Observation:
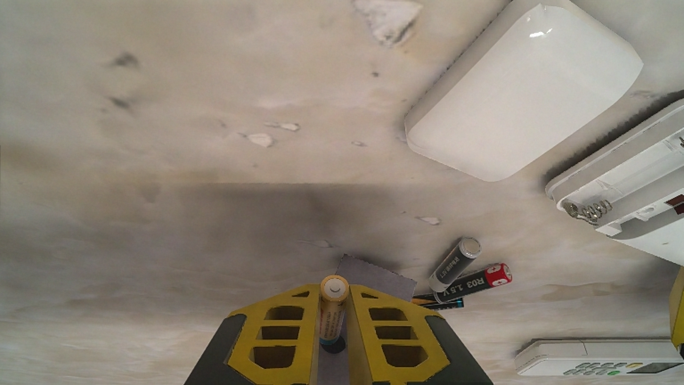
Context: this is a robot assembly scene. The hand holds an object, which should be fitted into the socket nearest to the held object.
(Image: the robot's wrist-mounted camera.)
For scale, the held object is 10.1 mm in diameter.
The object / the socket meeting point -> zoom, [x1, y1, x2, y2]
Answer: [280, 270, 380, 370]
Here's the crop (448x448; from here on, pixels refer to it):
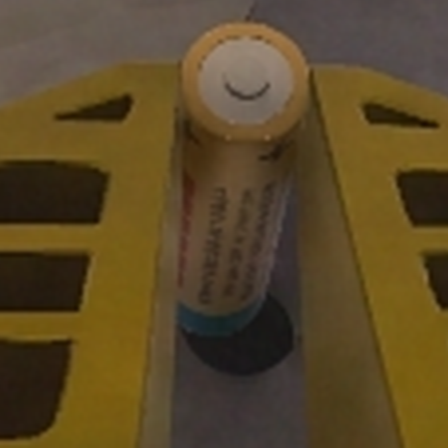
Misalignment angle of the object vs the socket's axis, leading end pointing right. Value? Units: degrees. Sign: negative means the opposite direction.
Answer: -1
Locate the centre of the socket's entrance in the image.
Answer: [241, 309]
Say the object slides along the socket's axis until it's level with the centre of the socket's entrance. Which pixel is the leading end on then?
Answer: [210, 298]
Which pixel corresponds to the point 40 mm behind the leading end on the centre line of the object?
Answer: [243, 93]
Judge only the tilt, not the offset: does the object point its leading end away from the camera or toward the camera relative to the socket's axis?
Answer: toward
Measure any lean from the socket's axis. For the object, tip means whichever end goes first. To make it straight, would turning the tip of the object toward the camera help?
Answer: No
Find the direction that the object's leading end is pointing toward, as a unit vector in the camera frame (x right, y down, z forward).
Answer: [-0.09, 0.63, 0.77]
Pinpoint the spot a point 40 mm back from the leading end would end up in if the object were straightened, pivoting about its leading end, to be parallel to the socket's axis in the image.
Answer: [233, 124]
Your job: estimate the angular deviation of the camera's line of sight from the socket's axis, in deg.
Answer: 16 deg
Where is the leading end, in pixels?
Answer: [211, 285]
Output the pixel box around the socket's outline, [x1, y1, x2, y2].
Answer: [178, 245, 304, 375]
